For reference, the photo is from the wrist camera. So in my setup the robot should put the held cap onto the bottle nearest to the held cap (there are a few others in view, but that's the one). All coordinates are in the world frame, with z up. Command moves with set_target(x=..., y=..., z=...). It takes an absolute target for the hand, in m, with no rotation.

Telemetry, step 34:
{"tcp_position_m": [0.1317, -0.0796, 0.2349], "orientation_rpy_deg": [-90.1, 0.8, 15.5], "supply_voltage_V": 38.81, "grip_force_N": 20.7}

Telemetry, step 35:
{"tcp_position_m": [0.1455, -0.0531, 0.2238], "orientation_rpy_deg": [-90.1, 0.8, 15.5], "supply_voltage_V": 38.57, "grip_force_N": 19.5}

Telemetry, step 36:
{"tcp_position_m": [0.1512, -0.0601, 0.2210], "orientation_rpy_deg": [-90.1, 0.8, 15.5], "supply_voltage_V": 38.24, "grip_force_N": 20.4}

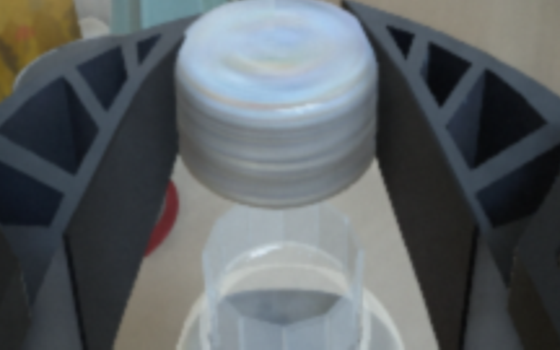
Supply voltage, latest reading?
38.24 V
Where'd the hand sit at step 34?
[0.1317, -0.0796, 0.2349]
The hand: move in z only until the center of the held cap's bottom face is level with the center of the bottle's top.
set_target(x=0.1512, y=-0.0601, z=0.1903)
